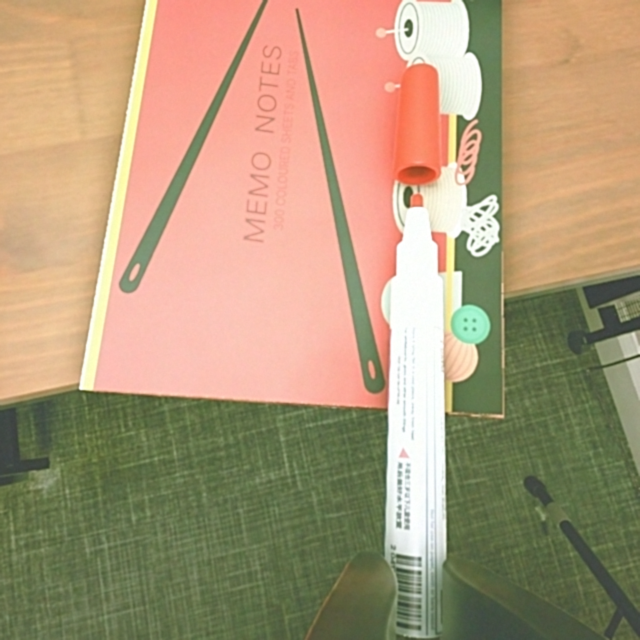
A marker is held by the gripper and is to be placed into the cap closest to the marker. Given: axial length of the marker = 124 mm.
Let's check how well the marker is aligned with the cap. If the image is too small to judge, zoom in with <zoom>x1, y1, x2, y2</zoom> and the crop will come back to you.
<zoom>350, 140, 490, 280</zoom>
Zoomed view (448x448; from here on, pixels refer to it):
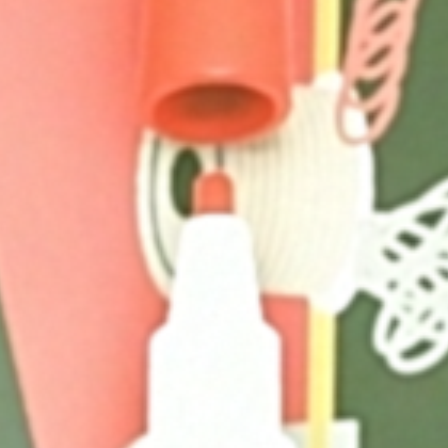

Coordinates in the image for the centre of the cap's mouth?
(214, 111)

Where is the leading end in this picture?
(215, 176)

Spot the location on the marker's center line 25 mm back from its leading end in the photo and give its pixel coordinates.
(213, 411)

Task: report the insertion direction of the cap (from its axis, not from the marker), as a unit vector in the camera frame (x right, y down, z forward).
[0.07, -0.98, 0.18]

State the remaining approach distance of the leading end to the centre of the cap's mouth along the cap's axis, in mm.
5.1 mm

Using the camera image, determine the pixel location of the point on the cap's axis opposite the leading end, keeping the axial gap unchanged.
(212, 160)

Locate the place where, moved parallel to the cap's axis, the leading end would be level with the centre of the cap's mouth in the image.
(216, 129)

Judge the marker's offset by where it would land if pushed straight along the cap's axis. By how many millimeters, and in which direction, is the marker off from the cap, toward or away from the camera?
3.8 mm away from the camera

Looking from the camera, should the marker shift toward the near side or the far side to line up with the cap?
Near side

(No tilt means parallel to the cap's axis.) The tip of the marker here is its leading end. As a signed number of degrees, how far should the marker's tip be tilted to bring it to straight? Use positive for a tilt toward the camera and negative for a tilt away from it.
+3.5°

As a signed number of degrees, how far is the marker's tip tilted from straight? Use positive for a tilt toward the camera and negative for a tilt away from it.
-3.5°

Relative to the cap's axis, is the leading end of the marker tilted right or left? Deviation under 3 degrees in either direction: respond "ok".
ok

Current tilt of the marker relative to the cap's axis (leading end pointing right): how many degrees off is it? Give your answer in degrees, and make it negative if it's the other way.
-1.1
